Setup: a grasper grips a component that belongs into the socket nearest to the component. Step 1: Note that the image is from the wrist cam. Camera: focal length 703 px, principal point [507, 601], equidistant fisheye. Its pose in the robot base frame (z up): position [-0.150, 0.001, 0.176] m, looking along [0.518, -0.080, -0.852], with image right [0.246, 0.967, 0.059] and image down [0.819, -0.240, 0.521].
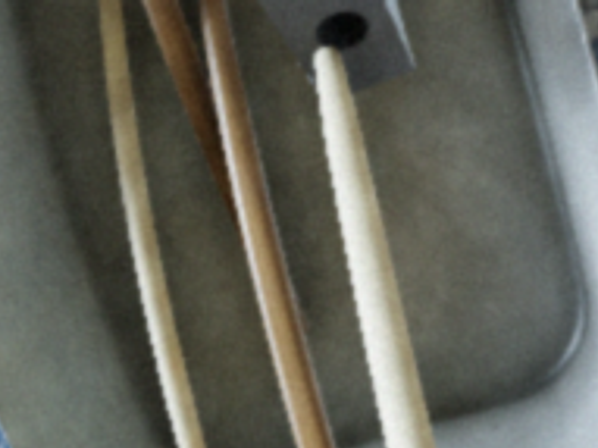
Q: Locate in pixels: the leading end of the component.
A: [326, 53]
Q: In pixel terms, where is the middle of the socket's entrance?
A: [342, 31]
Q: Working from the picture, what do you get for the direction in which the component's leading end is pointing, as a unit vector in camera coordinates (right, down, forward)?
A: [-0.24, -0.97, 0.04]
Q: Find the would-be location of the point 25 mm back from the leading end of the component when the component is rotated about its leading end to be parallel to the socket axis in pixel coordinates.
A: [348, 165]
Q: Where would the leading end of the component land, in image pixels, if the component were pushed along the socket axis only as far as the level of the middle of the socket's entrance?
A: [325, 49]
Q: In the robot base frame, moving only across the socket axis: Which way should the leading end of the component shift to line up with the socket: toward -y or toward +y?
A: +y
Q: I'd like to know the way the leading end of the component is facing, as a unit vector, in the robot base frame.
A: [-0.83, -0.01, -0.55]
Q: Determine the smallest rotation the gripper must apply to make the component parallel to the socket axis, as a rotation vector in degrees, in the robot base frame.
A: [0, 0, 0]
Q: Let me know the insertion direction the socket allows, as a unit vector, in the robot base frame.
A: [-0.83, 0.00, -0.55]
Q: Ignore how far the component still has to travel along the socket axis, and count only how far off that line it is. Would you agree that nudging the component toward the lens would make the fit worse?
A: No
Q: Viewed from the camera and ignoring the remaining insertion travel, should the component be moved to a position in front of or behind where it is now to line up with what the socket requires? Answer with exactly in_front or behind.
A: in_front
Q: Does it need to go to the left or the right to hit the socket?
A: right
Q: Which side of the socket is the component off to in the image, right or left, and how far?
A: Left, 2.9 mm
